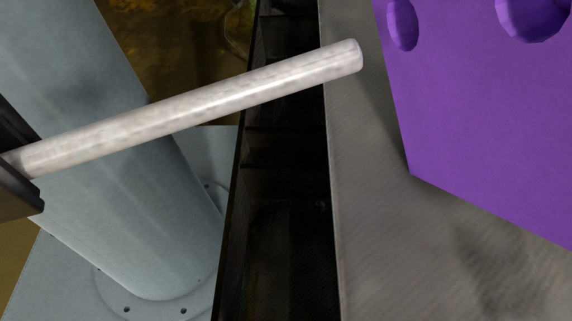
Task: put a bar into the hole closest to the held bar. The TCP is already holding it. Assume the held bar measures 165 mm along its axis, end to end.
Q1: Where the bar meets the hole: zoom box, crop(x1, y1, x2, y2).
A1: crop(230, 0, 500, 270)
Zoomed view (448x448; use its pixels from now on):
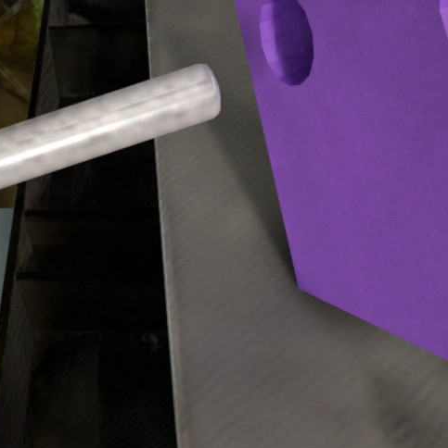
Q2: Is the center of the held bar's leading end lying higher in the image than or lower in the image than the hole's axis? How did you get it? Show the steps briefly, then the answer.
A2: Leading end at (213,88), hole at (285,39)
Gap along the axis ≈ 12.3 mm
Pushed straight in, it lands at (279,65)
Its miss has a component of 22.2 px toward the bottom of the picture
Scale that way ≈ 6.3 px/mm
Offset = 22.2 / 6.3 = 3.5 mm
So: lower
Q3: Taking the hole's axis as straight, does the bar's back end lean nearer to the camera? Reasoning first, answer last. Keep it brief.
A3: If it were straight, the bar would be seen about 66° from end-on
It's seen about 74° from end-on
Its back end leans 74 - 66 = 8° further from the camera, so its leading end points nearer to the camera
So: no
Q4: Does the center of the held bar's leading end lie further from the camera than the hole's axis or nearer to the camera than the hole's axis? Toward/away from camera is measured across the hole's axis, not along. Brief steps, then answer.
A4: Leading end at (213,88), hole at (285,39)
Gap along the axis ≈ 12.3 mm
Pushed straight in, it lands at (279,65)
Its miss has a component of 12.4 px further from the camera
Scale that way ≈ 3.36 px/mm
Offset = 12.4 / 3.36 = 3.7 mm
So: further
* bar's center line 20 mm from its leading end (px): (97,125)
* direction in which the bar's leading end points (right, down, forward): [0.95, -0.31, 0.02]
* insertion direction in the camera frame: [0.92, -0.36, 0.15]
